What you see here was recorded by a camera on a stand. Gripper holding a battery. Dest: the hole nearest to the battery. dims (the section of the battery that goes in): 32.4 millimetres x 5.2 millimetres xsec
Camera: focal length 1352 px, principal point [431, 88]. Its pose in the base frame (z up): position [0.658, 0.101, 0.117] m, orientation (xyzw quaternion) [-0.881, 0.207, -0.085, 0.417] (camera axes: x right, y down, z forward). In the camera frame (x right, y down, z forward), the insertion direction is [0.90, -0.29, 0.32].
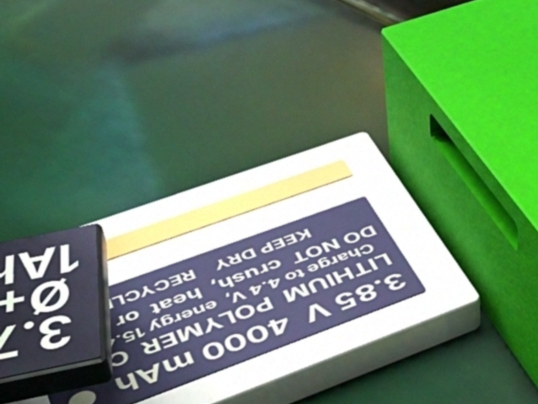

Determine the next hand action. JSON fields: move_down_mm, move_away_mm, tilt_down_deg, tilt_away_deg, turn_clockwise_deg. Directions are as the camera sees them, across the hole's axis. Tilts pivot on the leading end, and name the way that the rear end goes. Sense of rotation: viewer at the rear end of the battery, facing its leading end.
{"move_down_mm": 1.7, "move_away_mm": -2.8, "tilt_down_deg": 8, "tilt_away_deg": -10, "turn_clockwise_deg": 2}

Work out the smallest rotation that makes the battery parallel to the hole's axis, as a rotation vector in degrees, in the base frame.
[0, 2, 13]

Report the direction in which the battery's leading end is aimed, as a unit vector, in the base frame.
[0.97, -0.23, 0.03]

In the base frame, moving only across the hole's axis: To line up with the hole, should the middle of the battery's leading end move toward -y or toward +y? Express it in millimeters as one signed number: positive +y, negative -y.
-3

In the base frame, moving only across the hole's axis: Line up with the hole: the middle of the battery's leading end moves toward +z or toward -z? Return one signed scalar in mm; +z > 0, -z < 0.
1

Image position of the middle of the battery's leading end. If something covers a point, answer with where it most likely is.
[107, 297]

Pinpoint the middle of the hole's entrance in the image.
[471, 178]

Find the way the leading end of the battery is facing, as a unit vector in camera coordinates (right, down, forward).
[0.97, -0.18, 0.14]

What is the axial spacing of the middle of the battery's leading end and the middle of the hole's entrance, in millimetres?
64 mm

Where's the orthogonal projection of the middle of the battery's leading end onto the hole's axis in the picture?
[111, 306]

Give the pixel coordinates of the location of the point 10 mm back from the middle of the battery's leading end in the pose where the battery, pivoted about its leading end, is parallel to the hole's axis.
[45, 318]

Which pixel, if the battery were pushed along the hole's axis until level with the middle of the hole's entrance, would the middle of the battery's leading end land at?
[463, 171]

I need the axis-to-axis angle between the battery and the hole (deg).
13 degrees
